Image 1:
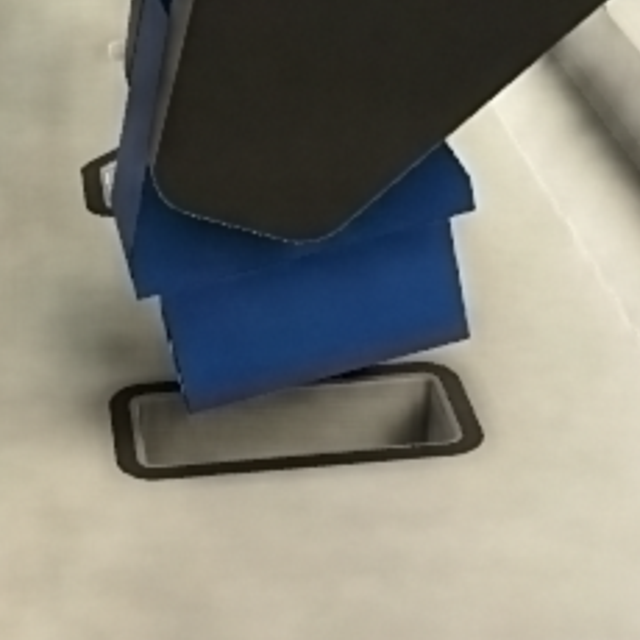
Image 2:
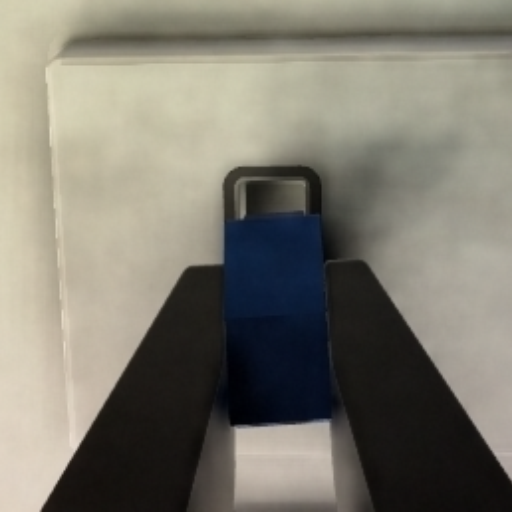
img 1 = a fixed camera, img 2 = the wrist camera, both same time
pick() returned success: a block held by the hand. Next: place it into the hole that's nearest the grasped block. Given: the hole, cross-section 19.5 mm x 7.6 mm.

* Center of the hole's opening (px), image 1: [293, 417]
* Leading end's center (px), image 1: [318, 350]
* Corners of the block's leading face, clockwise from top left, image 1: [173, 361], [441, 289], [470, 338], [189, 414]
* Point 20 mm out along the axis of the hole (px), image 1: [292, 133]
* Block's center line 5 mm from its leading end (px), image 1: [304, 282]
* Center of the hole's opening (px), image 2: [273, 261]
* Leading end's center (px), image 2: [279, 293]
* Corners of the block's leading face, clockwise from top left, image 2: [244, 214], [304, 210], [314, 371], [254, 375]
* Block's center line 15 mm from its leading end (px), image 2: [278, 333]
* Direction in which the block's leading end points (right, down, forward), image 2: [-0.01, -0.03, 1.00]
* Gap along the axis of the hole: 0.4 cm
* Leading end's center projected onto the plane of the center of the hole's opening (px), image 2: [280, 276]
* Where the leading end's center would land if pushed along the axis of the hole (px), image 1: [318, 409]
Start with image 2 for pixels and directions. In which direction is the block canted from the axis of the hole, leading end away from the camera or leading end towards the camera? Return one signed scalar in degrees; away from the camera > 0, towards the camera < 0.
11
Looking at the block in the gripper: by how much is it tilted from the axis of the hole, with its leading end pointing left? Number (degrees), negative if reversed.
0
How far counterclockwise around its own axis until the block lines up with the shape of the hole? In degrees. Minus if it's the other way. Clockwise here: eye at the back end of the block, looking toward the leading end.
-3
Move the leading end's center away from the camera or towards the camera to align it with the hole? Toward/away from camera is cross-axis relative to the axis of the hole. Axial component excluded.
Towards
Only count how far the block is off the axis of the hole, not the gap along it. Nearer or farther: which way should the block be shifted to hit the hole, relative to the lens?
Nearer
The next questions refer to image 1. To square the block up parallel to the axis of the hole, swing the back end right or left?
Right
